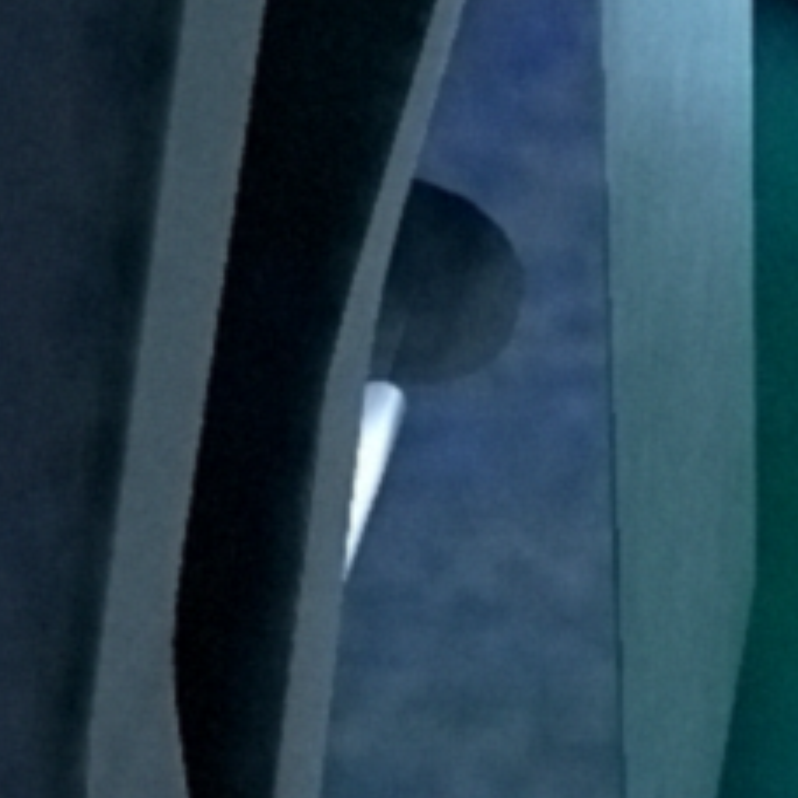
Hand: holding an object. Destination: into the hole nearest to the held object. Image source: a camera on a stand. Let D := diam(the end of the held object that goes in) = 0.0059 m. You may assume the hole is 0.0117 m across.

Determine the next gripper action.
It's lined up and straight, so guide it straight in.
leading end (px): x=382, y=397
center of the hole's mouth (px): x=403, y=282
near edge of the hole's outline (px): x=437, y=183
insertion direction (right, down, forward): [0.12, -0.53, 0.84]
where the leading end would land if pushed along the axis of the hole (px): x=411, y=313
